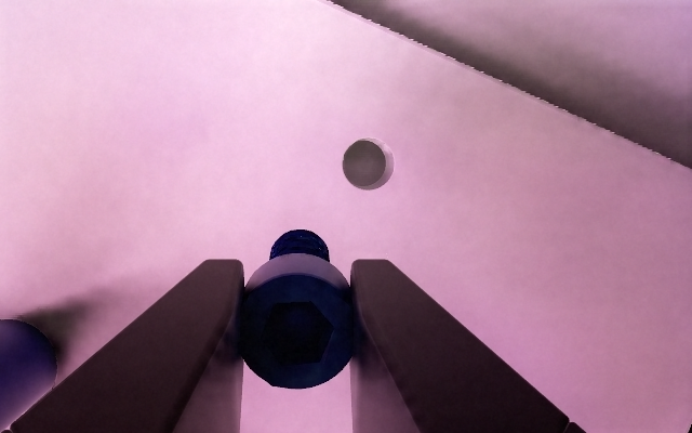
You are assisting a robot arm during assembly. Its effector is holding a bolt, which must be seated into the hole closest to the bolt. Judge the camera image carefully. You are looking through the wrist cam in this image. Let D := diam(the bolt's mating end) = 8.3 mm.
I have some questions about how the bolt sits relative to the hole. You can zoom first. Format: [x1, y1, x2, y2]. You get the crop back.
[150, 80, 450, 380]
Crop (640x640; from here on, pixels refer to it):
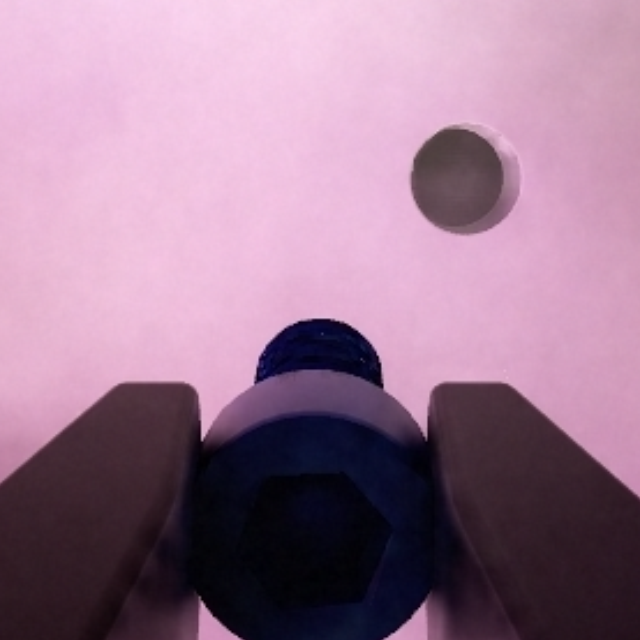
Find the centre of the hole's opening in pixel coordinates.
(466, 179)
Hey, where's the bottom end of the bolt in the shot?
(319, 376)
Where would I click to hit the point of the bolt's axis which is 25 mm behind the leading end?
(309, 511)
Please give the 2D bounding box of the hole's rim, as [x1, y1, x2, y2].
[412, 124, 519, 233]
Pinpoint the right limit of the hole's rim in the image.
(520, 179)
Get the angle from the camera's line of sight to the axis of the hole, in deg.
4 degrees
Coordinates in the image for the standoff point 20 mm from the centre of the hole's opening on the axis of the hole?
(487, 181)
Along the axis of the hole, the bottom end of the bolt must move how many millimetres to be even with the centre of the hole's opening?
Unclear from nearly end-on: probably 22 to 36 mm. A look from the side would settle it.
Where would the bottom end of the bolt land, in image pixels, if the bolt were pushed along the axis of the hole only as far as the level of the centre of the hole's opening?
(324, 331)
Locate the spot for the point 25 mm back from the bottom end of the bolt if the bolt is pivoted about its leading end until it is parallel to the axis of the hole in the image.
(312, 442)
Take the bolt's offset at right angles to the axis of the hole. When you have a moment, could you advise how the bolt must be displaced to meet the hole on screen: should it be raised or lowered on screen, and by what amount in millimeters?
Raised, 12.7 mm
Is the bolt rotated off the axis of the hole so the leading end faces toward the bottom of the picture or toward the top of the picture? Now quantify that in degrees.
Up, 8 degrees
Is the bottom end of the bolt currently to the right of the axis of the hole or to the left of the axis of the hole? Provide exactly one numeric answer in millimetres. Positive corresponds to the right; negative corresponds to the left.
-11.8
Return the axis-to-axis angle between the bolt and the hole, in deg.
8 degrees
